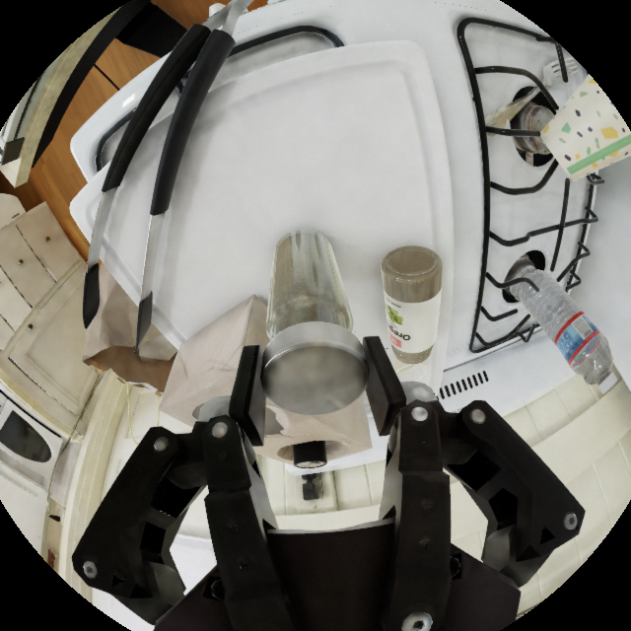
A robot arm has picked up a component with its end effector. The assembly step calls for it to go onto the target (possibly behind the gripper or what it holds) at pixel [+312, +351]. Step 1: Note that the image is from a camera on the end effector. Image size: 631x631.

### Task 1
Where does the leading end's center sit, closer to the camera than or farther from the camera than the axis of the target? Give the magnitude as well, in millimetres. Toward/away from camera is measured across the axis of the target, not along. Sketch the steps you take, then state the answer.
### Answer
Leading end at [313, 363], target at [312, 351]
Gap along the axis ≈ 6.5 mm
Pushed straight on, it lands at [312, 352]
Its miss has a component of 0.2 px farther from the camera
Scale that way ≈ 1.4 px/mm
Offset = 0.2 / 1.4 = 0.1 mm
Answer: farther, 0.1 mm

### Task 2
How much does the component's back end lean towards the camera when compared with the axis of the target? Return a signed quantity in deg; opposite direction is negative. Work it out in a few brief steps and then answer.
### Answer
If it were straight, the component would be seen about 53° from end-on
It's seen about 44° from end-on
Its back end leans 53 - 44 = 9° closer to the camera, so its leading end points farther from the camera
Answer: 9
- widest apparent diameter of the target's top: 86 px
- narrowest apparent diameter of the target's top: 55 px
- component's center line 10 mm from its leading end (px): [315, 380]
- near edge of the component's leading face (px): [309, 321]
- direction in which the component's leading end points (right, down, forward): [-0.07, -0.54, 0.84]
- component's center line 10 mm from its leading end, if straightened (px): [315, 382]
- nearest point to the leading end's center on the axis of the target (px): [313, 363]
